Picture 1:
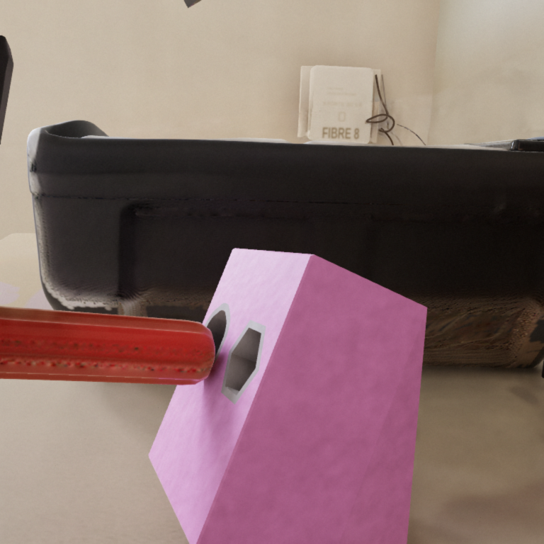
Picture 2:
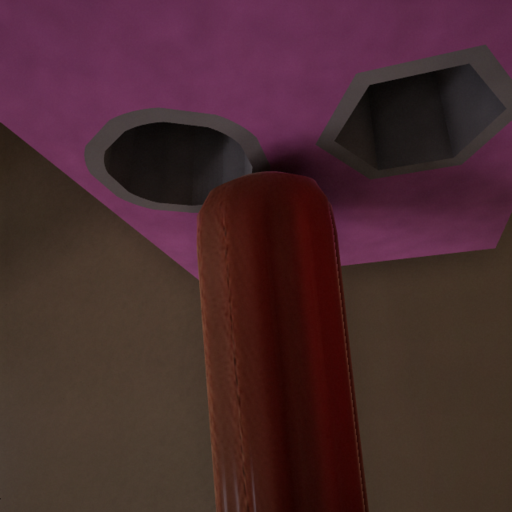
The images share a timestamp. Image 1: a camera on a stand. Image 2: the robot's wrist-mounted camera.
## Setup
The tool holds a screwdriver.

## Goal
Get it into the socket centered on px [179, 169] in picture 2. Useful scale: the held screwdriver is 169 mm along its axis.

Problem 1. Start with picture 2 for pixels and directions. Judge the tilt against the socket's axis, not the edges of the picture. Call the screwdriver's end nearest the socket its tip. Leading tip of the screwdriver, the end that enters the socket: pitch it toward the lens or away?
Away
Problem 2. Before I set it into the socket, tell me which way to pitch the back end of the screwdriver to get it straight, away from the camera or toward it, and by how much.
Toward the camera by 15.1°
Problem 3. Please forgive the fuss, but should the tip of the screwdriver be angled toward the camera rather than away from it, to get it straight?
No
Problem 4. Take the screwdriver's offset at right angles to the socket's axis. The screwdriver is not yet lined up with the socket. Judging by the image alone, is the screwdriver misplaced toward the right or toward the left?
Toward the right
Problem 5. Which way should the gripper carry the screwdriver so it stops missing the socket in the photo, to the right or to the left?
It should carry it to the left.
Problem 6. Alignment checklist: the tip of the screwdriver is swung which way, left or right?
left
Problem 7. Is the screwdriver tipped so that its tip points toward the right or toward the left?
Its tip points toward the left.
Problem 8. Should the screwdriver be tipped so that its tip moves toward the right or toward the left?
Its tip should move toward the right.
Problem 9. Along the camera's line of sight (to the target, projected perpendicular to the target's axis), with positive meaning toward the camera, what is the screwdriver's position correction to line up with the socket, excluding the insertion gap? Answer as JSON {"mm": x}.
{"mm": -1.2}
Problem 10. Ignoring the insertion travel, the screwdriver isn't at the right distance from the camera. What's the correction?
Move it farther from the camera.
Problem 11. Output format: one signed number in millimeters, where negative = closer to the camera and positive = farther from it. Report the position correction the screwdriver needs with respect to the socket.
1.2
